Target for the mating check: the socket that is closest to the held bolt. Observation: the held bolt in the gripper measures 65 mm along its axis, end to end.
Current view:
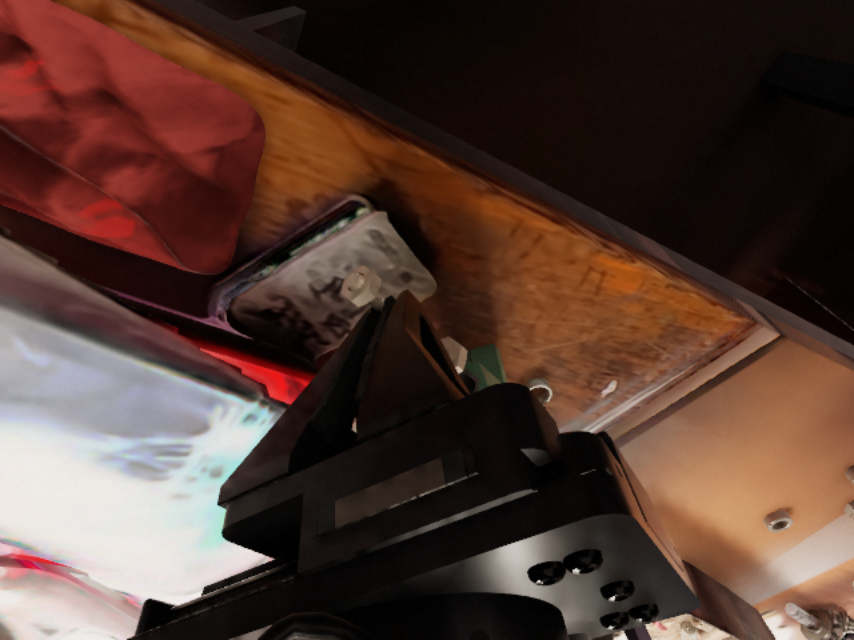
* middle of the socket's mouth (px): (457, 390)
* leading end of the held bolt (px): (450, 360)
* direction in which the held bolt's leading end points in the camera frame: [0.49, 0.44, 0.75]
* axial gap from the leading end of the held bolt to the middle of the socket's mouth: 21.9 mm
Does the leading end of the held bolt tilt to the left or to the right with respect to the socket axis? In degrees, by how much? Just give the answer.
4° right
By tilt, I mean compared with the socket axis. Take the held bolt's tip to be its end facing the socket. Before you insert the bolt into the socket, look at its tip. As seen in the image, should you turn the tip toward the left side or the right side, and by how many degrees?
The left side, 4 degrees
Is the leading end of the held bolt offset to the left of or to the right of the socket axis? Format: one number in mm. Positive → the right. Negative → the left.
6.0
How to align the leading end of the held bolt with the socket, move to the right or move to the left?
left
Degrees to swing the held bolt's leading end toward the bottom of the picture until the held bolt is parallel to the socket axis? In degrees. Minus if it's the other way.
-5
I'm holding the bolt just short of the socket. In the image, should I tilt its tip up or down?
Up
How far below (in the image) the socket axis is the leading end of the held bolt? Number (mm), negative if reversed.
-5.5
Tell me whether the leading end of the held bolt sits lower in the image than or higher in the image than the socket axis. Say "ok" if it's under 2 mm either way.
higher
